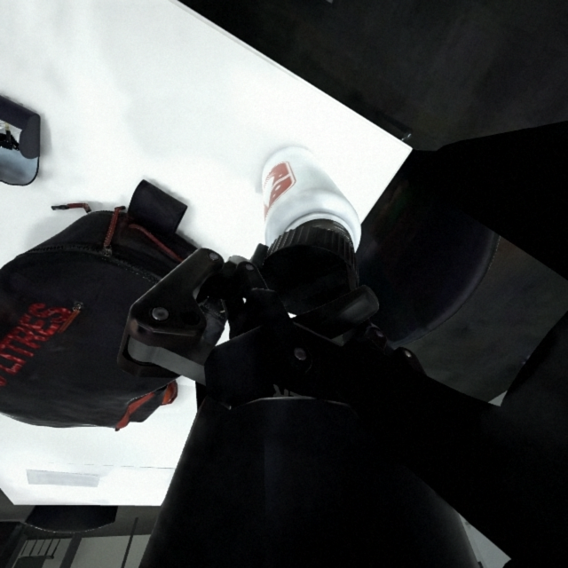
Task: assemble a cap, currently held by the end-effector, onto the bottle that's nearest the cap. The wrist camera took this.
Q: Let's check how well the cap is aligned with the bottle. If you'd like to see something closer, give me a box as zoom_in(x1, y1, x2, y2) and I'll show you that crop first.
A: zoom_in(240, 190, 400, 350)
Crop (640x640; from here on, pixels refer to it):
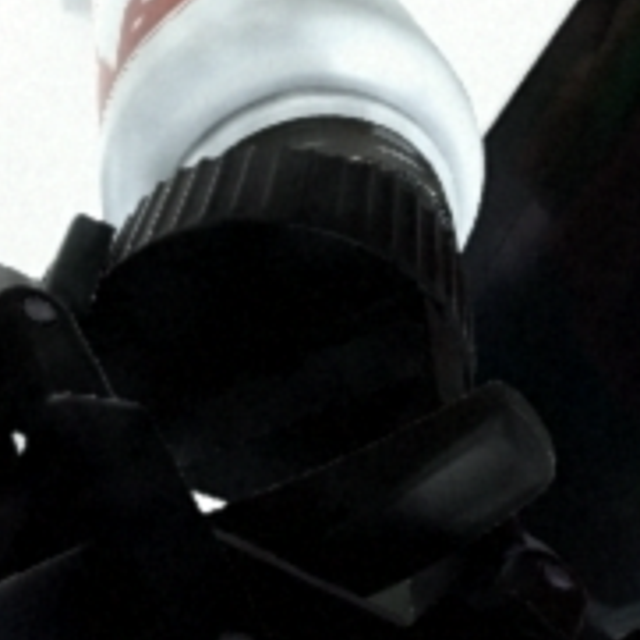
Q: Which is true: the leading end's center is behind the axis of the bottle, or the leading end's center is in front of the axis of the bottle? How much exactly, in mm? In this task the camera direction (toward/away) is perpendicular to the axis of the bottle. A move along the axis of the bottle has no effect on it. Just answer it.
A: 9.4 mm in front
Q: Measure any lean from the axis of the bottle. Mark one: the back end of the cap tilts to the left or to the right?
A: left
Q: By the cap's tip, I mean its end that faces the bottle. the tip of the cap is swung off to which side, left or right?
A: right
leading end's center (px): x=283, y=304
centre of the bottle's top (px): x=322, y=282
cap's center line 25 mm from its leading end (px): x=266, y=394
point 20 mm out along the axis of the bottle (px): x=342, y=340
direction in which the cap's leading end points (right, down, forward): [0.19, -0.68, 0.71]
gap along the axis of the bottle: 15.7 mm
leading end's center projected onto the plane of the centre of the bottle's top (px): x=271, y=259
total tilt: 16 degrees
